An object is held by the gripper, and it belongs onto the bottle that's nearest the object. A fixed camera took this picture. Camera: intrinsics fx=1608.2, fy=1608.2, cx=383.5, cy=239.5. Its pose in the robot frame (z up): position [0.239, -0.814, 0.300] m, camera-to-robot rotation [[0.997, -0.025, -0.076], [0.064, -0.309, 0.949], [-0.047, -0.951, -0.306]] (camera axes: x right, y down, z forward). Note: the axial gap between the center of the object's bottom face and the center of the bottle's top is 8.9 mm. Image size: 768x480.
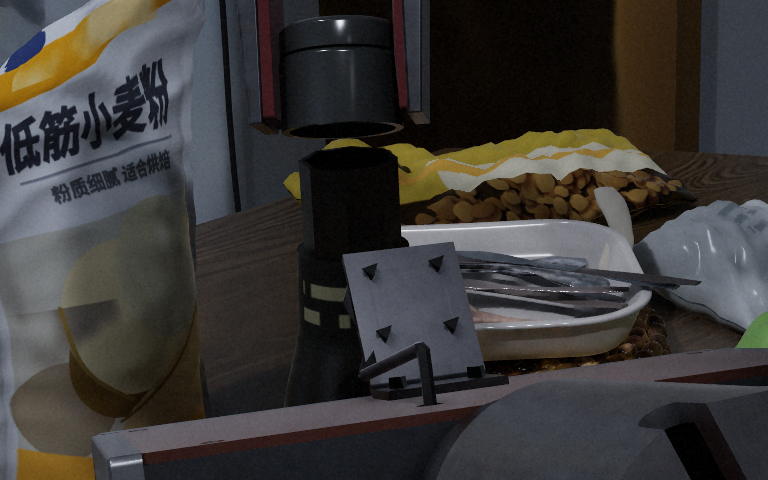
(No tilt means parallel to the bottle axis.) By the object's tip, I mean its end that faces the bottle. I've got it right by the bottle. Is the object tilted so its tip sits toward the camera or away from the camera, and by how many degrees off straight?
Tip toward the camera, 22°

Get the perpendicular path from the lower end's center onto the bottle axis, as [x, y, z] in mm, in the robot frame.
[0.3, 5.8, 0.0]

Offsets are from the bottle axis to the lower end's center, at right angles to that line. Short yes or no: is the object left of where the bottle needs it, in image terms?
Yes

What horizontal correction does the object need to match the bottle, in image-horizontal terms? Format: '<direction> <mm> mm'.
right 0.9 mm

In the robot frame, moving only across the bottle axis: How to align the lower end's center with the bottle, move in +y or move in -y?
+y

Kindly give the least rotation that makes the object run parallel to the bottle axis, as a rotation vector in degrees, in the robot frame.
[22, 2, 0]

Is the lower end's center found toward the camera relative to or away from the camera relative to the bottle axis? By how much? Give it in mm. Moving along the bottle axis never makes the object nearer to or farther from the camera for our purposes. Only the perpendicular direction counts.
5.7 mm toward

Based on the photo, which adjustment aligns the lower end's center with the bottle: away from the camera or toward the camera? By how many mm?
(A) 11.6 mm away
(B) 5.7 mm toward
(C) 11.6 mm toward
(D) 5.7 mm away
D

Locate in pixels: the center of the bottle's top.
[348, 158]

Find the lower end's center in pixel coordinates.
[342, 130]

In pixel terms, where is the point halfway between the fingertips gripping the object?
[341, 119]

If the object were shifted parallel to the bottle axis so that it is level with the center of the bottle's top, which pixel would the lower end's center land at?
[344, 164]

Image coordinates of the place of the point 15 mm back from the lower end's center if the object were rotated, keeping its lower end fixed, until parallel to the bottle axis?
[339, 73]
